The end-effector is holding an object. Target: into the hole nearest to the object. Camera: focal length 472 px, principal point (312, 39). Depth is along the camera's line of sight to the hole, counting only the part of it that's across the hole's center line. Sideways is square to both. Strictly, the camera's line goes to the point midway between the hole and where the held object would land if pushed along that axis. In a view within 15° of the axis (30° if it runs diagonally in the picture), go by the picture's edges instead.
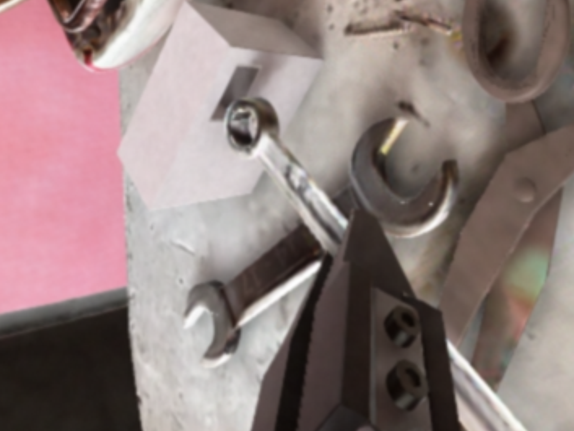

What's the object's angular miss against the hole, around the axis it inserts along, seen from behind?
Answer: 6.0 degrees counterclockwise

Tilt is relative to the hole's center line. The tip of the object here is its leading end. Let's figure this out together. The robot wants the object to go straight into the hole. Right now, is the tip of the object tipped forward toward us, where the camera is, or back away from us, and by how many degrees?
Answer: Forward toward us, 2.1 degrees.

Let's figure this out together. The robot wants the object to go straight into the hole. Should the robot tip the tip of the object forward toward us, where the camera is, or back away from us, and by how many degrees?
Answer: Back away from us, 2.1 degrees.

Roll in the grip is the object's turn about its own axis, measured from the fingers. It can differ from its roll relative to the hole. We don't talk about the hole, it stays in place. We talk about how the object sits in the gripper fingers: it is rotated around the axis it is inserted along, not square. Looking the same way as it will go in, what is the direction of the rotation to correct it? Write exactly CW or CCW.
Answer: CW

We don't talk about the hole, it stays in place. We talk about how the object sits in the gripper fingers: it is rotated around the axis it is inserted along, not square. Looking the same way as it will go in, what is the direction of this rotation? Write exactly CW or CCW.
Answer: CCW

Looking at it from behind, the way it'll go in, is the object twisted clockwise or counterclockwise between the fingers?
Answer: counterclockwise

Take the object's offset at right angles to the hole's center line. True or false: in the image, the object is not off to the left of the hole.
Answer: False
